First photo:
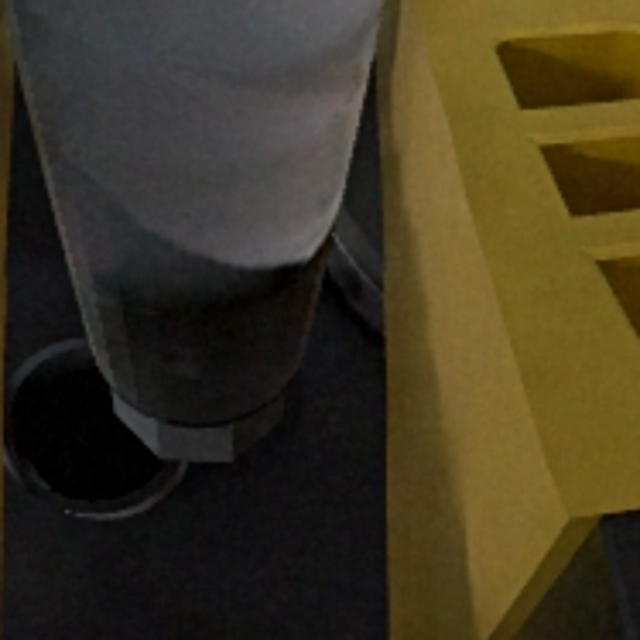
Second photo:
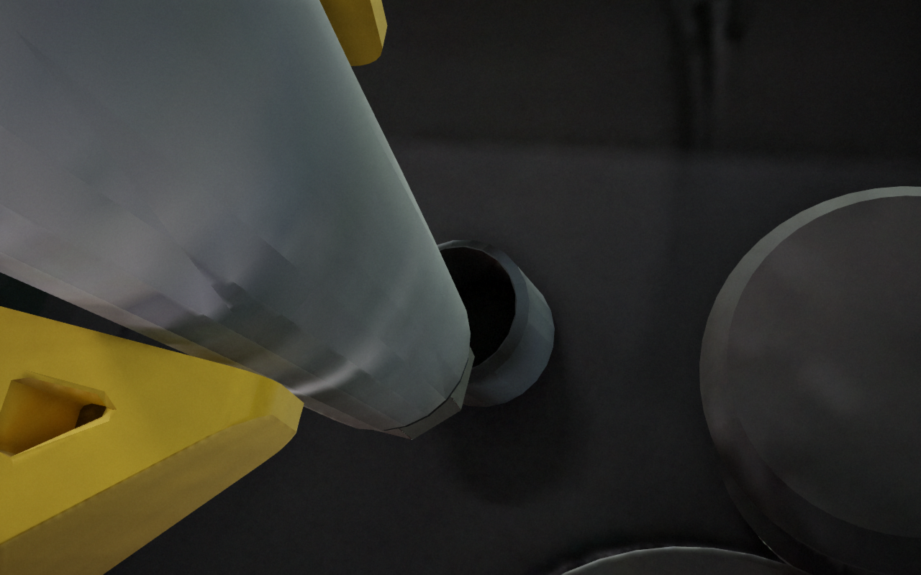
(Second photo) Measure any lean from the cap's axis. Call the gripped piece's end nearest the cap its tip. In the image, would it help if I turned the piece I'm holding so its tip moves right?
Yes
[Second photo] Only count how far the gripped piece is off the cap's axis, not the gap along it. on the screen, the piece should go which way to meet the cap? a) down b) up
b
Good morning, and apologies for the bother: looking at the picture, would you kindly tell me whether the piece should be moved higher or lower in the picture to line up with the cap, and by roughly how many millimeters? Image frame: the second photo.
Higher, by 14.8 mm
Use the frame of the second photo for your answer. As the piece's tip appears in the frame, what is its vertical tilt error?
Tip tilted up
